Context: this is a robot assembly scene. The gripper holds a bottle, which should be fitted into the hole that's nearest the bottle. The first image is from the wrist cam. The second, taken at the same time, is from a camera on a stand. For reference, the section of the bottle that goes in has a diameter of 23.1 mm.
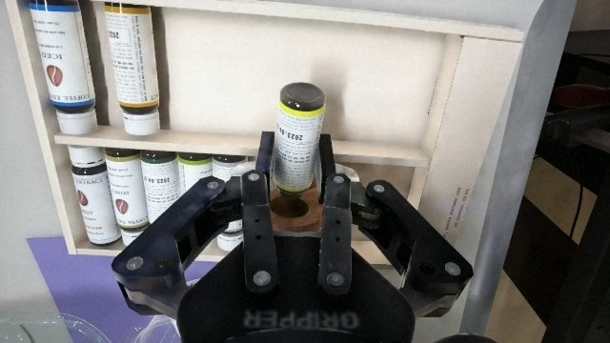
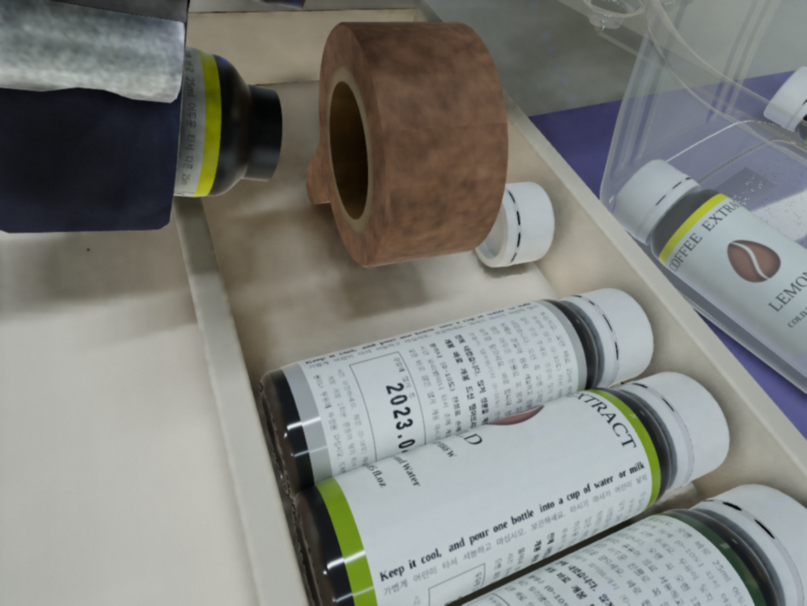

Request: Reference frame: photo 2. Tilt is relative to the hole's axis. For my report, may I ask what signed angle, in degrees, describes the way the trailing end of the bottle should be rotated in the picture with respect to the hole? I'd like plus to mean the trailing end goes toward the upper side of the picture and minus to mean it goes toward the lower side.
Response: -11°

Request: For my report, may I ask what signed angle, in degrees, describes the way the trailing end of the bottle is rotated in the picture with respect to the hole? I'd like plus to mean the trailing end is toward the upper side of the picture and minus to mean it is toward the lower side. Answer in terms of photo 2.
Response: +11°
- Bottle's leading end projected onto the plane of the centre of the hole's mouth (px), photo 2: [349, 129]

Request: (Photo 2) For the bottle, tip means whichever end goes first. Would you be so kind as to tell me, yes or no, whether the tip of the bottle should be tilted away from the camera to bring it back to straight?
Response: No

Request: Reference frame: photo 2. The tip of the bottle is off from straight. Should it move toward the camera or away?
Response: toward
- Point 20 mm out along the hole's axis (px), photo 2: [242, 162]

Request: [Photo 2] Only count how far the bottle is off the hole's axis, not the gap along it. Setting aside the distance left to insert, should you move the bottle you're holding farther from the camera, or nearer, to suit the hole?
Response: Farther

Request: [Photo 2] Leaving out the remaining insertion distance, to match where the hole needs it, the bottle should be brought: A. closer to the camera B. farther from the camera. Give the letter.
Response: B
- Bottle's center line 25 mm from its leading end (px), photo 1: [295, 160]
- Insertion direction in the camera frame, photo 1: [-0.13, 0.88, 0.45]
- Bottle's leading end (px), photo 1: [291, 190]
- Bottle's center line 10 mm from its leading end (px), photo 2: [210, 127]
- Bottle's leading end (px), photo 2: [267, 135]
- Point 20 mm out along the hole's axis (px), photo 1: [292, 179]
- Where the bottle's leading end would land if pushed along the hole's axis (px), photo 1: [288, 210]
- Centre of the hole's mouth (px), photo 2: [347, 153]
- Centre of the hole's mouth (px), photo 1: [289, 206]
